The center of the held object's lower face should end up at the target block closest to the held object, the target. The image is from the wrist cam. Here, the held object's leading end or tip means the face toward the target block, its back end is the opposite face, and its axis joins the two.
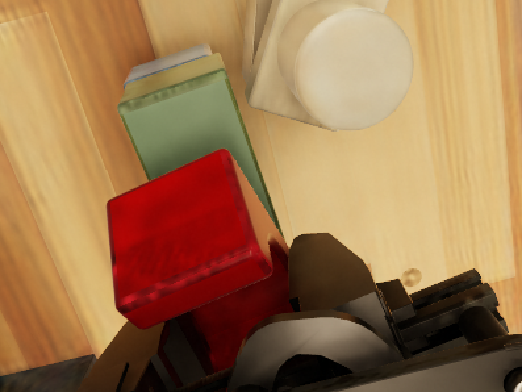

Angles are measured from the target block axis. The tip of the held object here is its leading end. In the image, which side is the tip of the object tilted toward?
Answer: Left
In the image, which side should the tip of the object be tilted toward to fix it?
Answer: Right
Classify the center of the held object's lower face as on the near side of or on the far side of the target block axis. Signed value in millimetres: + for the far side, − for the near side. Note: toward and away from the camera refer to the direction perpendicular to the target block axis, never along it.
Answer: 7
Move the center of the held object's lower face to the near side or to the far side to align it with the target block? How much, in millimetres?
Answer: near side, 7 mm
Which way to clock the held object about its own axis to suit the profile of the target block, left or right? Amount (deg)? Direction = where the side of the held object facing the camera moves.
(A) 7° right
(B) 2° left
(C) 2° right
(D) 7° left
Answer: A
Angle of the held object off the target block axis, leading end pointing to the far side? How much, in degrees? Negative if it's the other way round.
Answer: -25
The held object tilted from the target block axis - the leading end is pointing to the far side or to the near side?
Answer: near side
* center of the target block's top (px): (210, 191)
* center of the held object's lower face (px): (218, 242)
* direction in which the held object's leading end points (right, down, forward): [-0.24, -0.71, 0.66]
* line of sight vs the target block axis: 22°
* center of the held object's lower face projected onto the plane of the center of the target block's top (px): (215, 214)
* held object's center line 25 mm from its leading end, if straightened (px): (223, 295)
